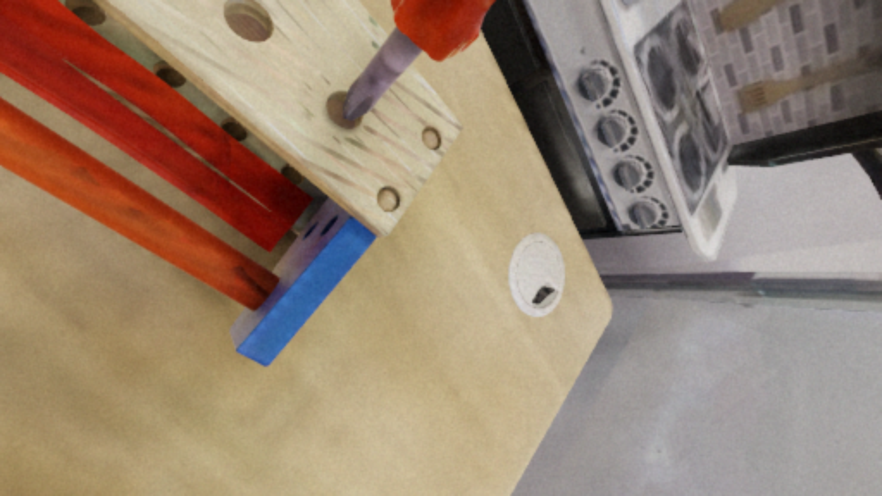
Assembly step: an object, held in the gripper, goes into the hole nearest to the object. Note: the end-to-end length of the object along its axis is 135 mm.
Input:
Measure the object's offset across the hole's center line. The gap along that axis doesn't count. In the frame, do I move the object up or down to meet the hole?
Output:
up

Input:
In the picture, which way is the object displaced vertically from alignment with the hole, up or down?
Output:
Down
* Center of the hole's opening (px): (345, 109)
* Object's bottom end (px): (346, 115)
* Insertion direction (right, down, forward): [-0.57, 0.04, 0.82]

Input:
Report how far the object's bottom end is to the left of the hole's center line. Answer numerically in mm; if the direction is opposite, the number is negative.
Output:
-0.2

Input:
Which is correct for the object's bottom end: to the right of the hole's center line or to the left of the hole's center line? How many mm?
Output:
Right, 0.2 mm
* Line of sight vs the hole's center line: 30°

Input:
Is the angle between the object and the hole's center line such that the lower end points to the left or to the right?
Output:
Left

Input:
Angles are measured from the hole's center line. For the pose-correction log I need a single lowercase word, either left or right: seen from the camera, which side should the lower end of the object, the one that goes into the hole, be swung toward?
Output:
right

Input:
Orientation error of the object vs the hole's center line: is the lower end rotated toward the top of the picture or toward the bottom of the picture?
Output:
Down
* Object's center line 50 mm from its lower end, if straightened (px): (409, 47)
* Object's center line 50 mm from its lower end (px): (416, 30)
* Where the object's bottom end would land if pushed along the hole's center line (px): (345, 116)
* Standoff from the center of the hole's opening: 1.4 mm
